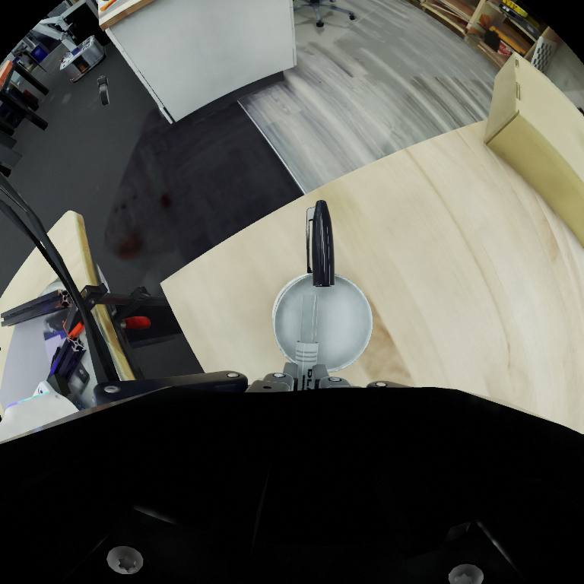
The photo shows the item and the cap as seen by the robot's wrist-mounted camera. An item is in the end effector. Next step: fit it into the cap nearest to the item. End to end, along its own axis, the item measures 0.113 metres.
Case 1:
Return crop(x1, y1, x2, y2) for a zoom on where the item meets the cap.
crop(260, 270, 360, 370)
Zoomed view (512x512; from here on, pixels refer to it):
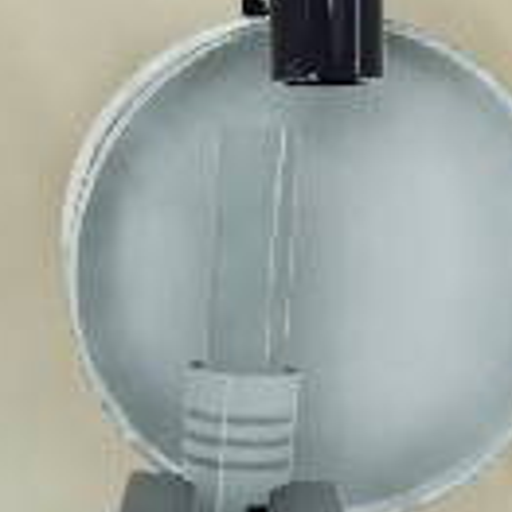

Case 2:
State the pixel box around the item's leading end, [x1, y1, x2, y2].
[217, 125, 299, 131]

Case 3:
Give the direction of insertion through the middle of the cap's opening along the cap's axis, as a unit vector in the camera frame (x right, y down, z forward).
[-0.01, -1.00, 0.05]

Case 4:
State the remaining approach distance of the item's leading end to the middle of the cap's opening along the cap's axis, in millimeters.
5.1 mm

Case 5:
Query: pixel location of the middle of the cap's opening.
(327, 82)

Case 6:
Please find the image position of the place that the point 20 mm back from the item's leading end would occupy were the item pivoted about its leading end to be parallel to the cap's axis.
(260, 309)

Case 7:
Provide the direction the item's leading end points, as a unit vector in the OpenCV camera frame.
[0.06, -1.00, 0.06]

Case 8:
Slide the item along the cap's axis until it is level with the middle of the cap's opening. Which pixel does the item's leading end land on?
(258, 82)

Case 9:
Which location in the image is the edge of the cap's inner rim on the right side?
(374, 81)

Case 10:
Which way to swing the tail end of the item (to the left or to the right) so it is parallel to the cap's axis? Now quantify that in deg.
right, 4°

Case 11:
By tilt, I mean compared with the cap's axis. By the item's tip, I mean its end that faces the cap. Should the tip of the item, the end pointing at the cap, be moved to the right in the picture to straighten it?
No

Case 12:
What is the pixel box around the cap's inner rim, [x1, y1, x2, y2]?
[281, 79, 374, 85]

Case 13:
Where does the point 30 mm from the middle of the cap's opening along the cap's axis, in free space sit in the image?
(330, 351)

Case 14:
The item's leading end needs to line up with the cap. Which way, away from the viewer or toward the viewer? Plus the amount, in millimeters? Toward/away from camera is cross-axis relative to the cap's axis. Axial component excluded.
Can't tell exactly from this view: probably between 10.0 mm toward and 15.0 mm away. A closer look or another angle would help.
